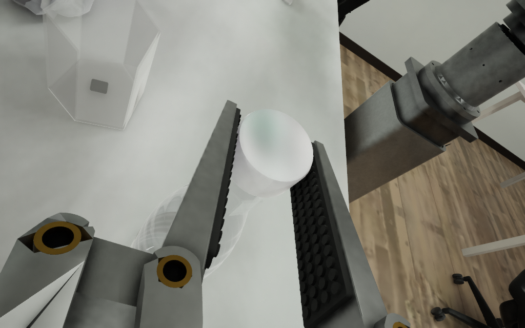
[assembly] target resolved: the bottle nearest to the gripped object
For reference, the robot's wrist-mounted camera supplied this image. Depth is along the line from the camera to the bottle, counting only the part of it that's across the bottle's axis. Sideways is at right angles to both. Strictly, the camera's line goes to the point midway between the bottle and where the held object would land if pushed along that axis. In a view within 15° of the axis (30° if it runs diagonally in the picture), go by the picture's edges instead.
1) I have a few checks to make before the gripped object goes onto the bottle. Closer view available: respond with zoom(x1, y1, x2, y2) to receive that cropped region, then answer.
zoom(200, 130, 310, 240)
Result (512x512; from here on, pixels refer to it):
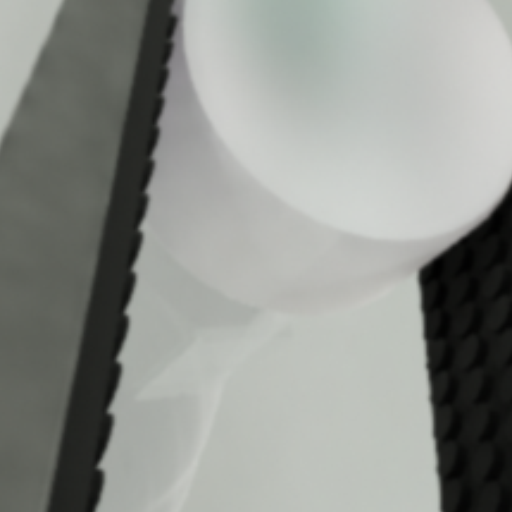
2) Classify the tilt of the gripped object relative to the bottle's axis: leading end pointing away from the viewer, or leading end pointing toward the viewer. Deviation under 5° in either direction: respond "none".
away
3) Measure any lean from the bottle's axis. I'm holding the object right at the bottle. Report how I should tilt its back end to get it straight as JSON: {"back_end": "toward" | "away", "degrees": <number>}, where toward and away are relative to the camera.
{"back_end": "away", "degrees": 8}
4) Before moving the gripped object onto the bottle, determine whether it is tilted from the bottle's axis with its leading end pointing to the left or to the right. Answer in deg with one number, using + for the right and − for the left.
1
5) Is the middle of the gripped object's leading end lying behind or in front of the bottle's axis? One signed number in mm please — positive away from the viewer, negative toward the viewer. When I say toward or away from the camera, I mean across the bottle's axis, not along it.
1.7
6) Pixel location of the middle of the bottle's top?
x=214, y=218
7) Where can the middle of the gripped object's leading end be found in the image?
x=276, y=155
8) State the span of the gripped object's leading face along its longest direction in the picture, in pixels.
345
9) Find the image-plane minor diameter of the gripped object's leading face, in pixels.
280
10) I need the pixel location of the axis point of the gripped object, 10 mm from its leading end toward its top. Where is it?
x=320, y=107
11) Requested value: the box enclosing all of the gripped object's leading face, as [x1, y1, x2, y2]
[111, 6, 427, 319]
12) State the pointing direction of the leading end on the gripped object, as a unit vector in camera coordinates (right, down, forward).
[-0.41, 0.42, 0.81]
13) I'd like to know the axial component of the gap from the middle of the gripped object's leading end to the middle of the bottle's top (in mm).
11.0
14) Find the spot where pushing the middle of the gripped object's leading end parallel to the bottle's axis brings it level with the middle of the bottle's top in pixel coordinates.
x=223, y=208
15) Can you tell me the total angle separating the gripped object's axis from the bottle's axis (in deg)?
8
